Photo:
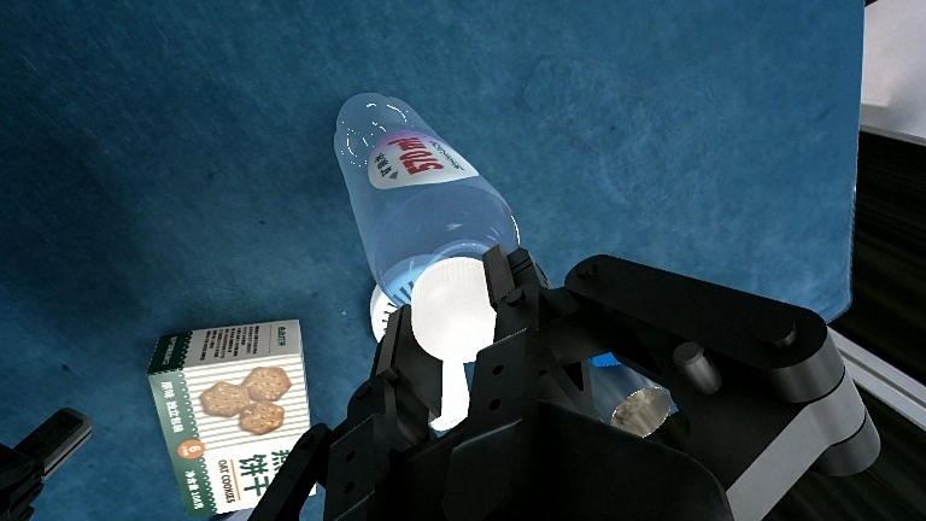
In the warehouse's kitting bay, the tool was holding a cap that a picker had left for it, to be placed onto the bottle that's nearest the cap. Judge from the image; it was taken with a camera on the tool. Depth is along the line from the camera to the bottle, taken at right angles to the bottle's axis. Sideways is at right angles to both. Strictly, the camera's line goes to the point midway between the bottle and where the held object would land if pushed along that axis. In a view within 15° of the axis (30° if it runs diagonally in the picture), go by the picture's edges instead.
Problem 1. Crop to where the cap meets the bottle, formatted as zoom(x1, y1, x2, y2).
zoom(360, 190, 590, 420)
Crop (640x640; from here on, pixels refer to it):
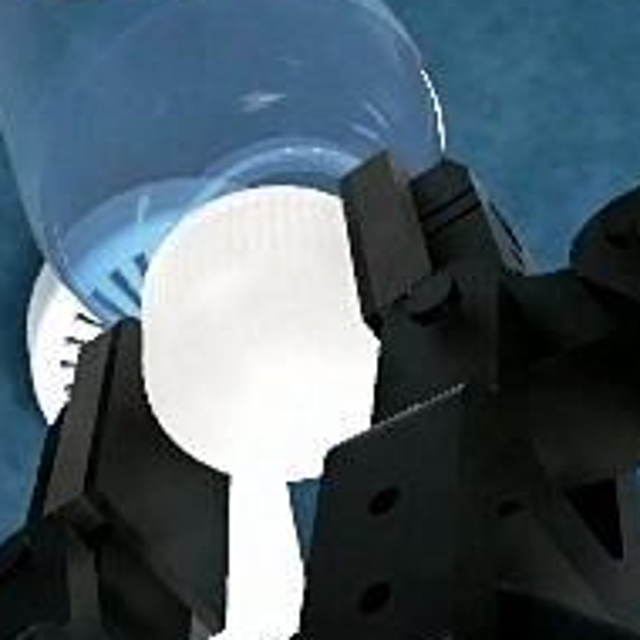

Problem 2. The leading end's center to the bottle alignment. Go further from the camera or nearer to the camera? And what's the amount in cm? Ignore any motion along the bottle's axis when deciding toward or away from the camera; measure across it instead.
Further, 0.37 cm

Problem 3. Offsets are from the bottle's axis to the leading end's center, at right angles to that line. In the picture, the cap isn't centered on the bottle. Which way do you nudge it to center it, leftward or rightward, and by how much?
Rightward, 4.0 mm

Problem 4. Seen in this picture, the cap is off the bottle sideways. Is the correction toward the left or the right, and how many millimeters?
Toward the right, 4.0 mm

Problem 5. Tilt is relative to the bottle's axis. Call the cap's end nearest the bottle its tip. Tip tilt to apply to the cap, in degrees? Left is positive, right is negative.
+12°

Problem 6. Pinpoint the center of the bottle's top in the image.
[287, 259]

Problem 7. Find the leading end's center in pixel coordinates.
[276, 303]

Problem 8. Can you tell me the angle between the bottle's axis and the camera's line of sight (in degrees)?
34°

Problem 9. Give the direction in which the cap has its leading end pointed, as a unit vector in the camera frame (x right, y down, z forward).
[-0.06, -0.47, 0.88]

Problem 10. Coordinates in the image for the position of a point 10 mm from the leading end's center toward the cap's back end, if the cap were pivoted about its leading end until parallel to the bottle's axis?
[300, 348]

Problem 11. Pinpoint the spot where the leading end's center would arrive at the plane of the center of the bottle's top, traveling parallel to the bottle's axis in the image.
[248, 254]
